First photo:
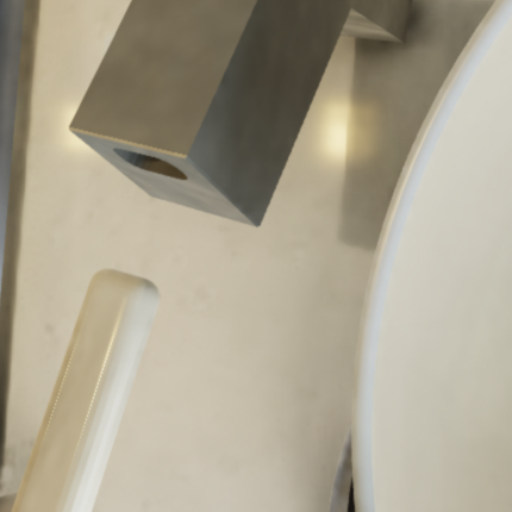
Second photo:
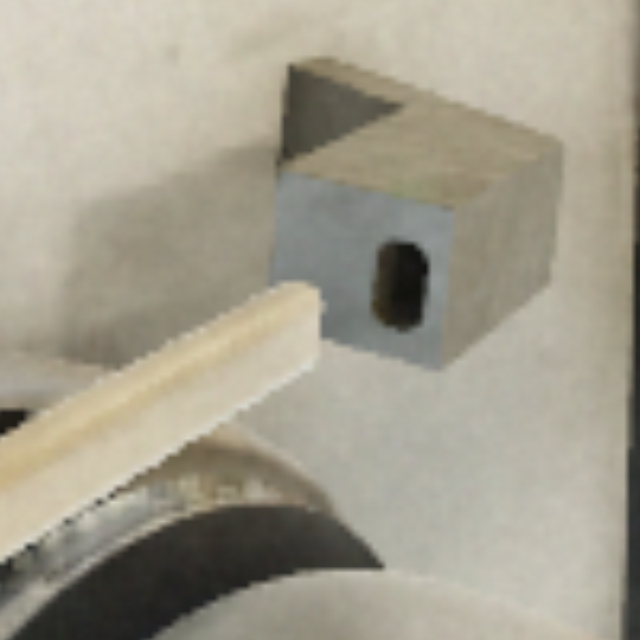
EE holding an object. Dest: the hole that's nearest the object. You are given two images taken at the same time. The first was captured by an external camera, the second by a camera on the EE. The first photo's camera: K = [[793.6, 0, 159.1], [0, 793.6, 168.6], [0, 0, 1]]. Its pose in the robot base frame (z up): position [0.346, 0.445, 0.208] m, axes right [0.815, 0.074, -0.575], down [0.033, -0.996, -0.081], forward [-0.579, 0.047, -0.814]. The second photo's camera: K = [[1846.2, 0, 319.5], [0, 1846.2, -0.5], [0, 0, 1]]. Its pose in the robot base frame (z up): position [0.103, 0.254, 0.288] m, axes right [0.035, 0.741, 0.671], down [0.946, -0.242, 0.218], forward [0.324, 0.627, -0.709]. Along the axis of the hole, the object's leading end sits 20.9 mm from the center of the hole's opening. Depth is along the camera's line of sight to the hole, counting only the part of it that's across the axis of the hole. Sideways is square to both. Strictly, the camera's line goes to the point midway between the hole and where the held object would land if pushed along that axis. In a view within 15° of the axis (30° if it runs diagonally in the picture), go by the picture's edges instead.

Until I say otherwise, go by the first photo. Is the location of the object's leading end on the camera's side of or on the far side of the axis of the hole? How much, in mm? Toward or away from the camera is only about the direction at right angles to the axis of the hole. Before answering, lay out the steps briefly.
The first photo: leading end at (130, 273), hole at (149, 164)
The second photo: leading end at (307, 318), hole at (399, 285)
Let g be the gap along the axis, d the offset away from the first photo's camera, and s the offset to the right in the first photo
s ≈ 5.5 mm
In the first photo it looks 21.4 mm out along the axis: 0.97 g + 0.23 d = 21.4
In the second photo it looks -3.8 mm across the axis (down is positive): -0.99 d + 0.17 s = -3.8
Solving: g = 20.9 mm, d = 4.8 mm
So: 4.8 mm to the far side
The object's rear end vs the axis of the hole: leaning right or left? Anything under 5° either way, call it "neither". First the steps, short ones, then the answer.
Leading end at (130, 273)
30 mm back along its center line: (82, 424)
If it were straight, that would be at (64, 418)
The difference has a component of 19.1 px right
At about 5.26 px/mm, that's 19.1 / 5.26 = 3.6 mm
Its rear end leans asin(3.6 / 30) = 7° that way, so its leading end points left
So: Right
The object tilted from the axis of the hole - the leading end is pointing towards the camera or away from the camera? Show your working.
If it were straight, the object would be seen about 84° from end-on
It's seen about 88° from end-on
Its rear end leans 88 - 84 = 4° away from the camera, so its leading end points towards the camera
So: Towards
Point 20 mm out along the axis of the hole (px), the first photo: (107, 255)
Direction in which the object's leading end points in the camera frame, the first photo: [0.30, -0.94, 0.17]
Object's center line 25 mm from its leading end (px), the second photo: (215, 370)
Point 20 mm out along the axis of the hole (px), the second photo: (349, 319)
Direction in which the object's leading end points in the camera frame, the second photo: [0.56, -0.18, 0.81]
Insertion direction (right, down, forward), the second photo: [0.45, -0.14, 0.88]
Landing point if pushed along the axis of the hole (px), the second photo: (362, 284)
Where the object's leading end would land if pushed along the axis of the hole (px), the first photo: (172, 180)
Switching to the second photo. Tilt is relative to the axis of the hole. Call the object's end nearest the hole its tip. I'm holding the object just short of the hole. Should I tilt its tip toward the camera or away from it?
Away from the camera.
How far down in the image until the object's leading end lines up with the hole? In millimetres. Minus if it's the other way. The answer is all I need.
+3.7
